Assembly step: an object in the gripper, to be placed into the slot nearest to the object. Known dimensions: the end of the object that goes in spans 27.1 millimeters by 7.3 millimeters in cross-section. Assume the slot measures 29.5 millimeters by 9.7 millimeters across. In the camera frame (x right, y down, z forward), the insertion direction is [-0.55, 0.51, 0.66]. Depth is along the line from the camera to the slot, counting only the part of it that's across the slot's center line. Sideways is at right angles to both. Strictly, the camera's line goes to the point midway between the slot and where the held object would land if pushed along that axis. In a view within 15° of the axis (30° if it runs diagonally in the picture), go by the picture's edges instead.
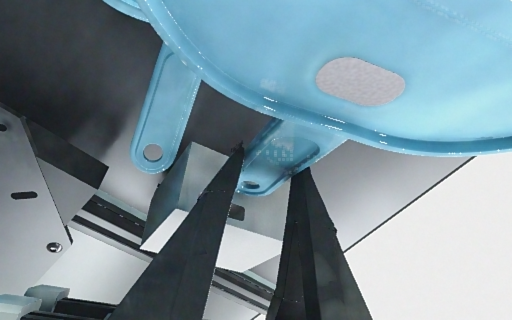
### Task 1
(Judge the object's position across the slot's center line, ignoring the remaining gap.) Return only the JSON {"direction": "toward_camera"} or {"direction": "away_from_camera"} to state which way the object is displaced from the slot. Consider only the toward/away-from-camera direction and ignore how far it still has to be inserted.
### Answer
{"direction": "away_from_camera"}
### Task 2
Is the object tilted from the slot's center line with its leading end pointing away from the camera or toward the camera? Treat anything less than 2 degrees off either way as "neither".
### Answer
Away
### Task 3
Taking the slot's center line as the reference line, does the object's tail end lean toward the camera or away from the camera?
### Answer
Toward
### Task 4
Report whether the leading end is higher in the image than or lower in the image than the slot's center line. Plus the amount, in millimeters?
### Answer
Higher, 0.1 mm
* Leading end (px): [242, 189]
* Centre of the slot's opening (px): [222, 207]
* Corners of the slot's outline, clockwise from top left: [198, 191], [245, 207], [244, 222], [196, 207]
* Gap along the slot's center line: 2.2 mm
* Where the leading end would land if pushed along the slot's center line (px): [240, 191]
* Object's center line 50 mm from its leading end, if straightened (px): [296, 143]
